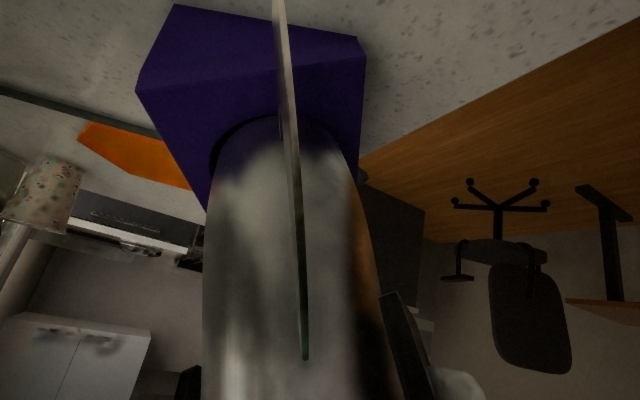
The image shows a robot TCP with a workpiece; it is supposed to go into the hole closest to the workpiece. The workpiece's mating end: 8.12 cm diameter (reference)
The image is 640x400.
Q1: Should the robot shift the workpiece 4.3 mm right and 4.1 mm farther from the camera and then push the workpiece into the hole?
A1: No. That move goes the wrong way. Tilt the workpiece's tail end 3.5° right and 8.0° farther from the camera, pivoting on its leading end. Shift the workpiece 4.3 mm left and 4.1 mm farther from the camera. Then guide it straight in.
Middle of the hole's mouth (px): (275, 167)
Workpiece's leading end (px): (282, 168)
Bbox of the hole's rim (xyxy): [208, 114, 335, 206]
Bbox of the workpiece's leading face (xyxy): [219, 114, 340, 210]
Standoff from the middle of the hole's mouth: 6.5 mm
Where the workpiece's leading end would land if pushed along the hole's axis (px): (280, 162)
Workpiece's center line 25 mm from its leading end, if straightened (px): (287, 198)
